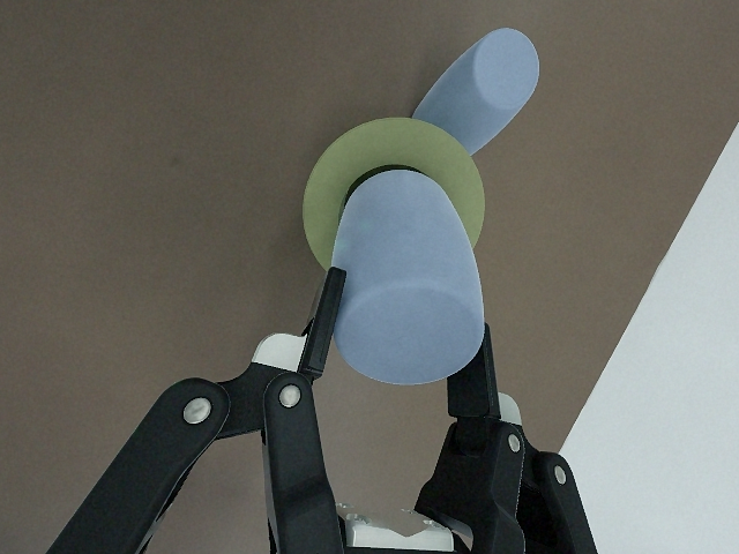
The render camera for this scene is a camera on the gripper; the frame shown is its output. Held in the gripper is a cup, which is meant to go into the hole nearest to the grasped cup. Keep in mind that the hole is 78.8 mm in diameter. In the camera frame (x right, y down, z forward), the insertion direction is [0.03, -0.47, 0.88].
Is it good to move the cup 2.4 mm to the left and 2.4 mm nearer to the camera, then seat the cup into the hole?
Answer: No. Tilt the cup's rear end 3.3° to the right and 4.8° nearer to the camera, pivoting on its leading end. Then make that move, and slide it straight in.

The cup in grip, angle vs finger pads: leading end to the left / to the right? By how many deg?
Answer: right, 5.4°
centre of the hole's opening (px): (392, 223)
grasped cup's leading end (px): (396, 228)
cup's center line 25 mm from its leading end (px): (398, 243)
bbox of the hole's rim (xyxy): [338, 164, 447, 271]
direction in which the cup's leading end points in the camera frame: [0.06, -0.55, 0.84]
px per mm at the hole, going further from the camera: 1.3
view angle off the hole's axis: 15.9°
